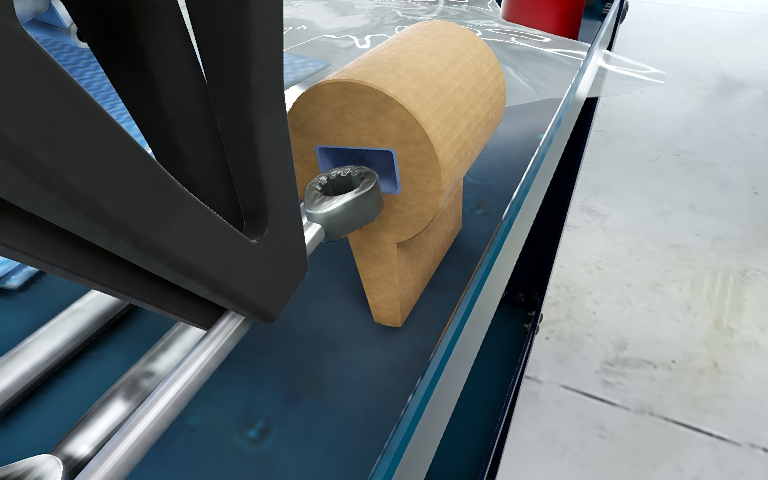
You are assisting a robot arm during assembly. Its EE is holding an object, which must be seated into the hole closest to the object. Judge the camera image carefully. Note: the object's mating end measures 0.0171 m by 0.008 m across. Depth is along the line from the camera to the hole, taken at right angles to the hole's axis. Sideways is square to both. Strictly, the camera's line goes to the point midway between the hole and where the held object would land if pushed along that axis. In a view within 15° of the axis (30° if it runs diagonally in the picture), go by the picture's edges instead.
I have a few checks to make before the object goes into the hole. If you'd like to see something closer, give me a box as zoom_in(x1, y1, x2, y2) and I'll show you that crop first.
zoom_in(180, 90, 440, 350)
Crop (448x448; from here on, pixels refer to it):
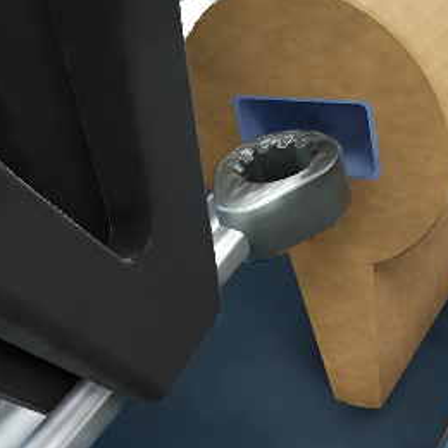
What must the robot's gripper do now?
Swing the object's back end 3 degrees up in the image and 2 degrees closer to the camera, pivoting on its leading end. Shift the object 2.0 mm up in the image. Then guide it straight in.
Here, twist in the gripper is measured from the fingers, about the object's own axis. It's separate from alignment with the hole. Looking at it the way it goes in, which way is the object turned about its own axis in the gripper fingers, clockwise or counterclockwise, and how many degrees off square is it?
8° clockwise
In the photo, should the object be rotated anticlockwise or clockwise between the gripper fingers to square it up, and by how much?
It should be rotated 8° anticlockwise between the fingers.
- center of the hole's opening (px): (306, 137)
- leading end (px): (311, 152)
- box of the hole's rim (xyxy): [236, 98, 376, 177]
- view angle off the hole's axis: 39 degrees
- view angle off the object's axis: 42 degrees
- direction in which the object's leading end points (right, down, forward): [0.40, -0.59, 0.70]
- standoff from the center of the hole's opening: 1.2 mm
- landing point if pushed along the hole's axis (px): (315, 148)
